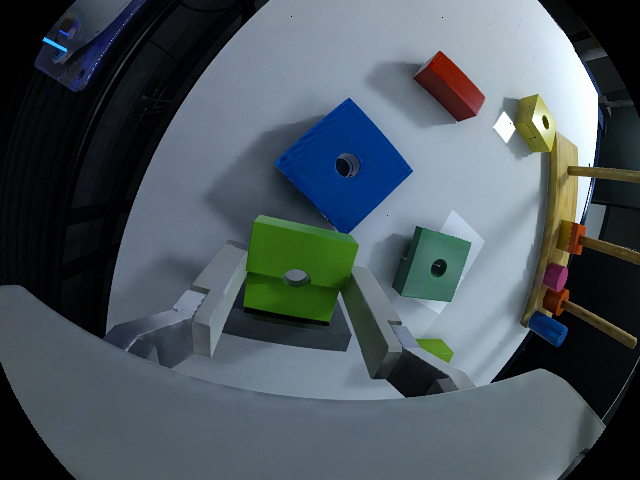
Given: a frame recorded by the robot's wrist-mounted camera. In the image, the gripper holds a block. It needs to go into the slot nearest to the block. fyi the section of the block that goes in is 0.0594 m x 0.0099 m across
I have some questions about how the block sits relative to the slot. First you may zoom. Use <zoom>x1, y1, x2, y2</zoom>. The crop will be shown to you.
<zoom>220, 190, 370, 340</zoom>
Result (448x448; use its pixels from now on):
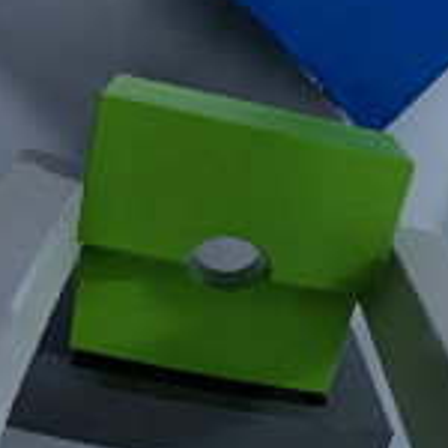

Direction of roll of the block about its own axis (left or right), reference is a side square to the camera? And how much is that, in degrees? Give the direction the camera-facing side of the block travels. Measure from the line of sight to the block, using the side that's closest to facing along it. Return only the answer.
5° right

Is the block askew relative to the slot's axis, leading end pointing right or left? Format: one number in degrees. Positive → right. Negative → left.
-1

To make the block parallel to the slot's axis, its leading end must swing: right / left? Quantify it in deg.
1° right

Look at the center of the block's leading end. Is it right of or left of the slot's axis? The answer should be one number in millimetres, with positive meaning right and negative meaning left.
-0.4

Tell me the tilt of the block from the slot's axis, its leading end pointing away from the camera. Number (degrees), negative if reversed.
4

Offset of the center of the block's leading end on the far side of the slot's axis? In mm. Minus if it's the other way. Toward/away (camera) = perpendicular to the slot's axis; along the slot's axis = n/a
0.1

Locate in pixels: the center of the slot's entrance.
[198, 377]

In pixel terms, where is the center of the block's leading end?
[199, 361]

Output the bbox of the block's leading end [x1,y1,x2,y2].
[68, 325, 327, 394]

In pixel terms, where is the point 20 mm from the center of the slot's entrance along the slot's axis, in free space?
[213, 301]

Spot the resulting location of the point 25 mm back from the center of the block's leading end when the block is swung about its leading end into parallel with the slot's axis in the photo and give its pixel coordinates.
[219, 262]

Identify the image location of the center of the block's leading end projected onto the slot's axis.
[201, 362]
